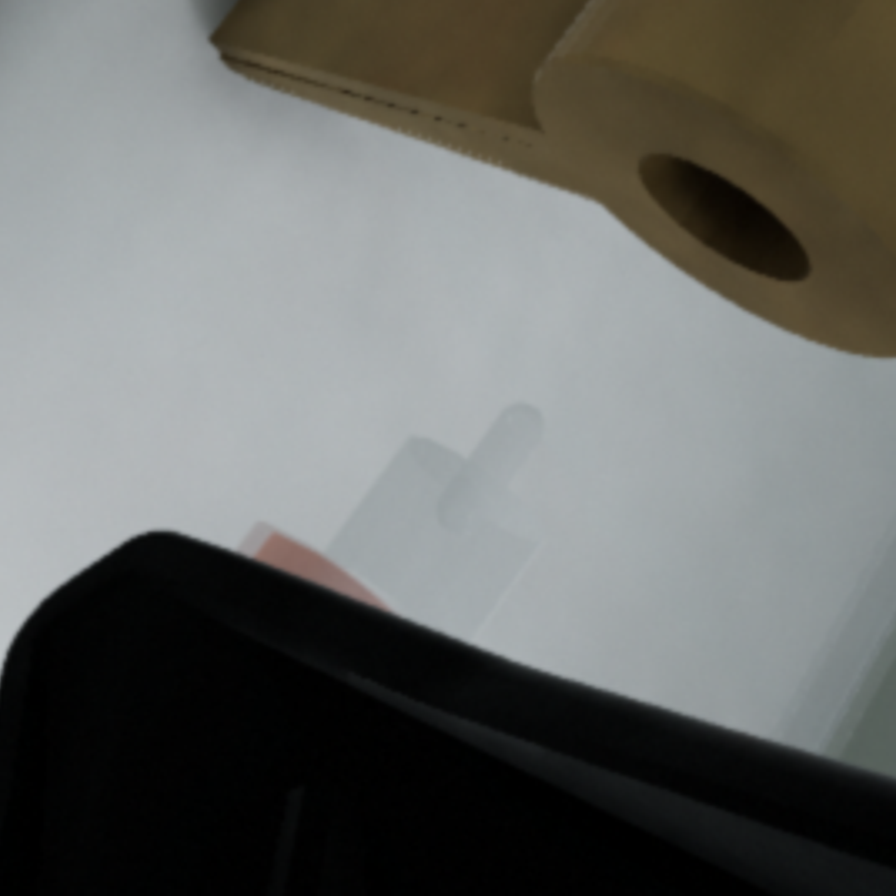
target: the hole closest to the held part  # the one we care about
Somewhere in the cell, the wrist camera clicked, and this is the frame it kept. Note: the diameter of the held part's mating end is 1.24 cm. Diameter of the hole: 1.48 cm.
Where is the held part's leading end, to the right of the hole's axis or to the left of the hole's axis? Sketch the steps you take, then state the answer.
Leading end at (534, 407), hole at (722, 219)
Gap along the axis ≈ 18.8 mm
Pushed straight in, it lands at (677, 207)
Its miss has a component of 43.2 px to the left
Scale that way ≈ 13.48 px/mm
Offset = 43.2 / 13.48 = 3.2 mm
=> left
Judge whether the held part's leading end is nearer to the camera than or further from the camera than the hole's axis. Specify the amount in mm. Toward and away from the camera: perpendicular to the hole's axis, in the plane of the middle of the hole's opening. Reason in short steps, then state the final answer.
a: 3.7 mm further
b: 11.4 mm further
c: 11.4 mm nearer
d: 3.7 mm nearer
Leading end at (534, 407), hole at (722, 219)
Gap along the axis ≈ 18.8 mm
Pushed straight in, it lands at (677, 207)
Its miss has a component of 15.8 px further from the camera
Scale that way ≈ 4.31 px/mm
Offset = 15.8 / 4.31 = 3.7 mm
=> a
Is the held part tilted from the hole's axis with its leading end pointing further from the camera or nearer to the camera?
further
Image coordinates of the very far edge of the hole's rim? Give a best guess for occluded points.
(703, 243)
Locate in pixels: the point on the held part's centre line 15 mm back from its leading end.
(416, 569)
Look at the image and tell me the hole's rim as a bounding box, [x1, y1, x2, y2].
[638, 153, 809, 281]
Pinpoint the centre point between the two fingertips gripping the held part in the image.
(359, 647)
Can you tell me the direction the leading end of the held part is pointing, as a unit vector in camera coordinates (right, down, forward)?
[0.58, -0.77, 0.26]
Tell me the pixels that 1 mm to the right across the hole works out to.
13.7
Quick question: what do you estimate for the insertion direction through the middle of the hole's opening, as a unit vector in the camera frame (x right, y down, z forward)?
[0.58, -0.80, 0.12]
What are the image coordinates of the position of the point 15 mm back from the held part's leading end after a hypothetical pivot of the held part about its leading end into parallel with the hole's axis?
(416, 572)
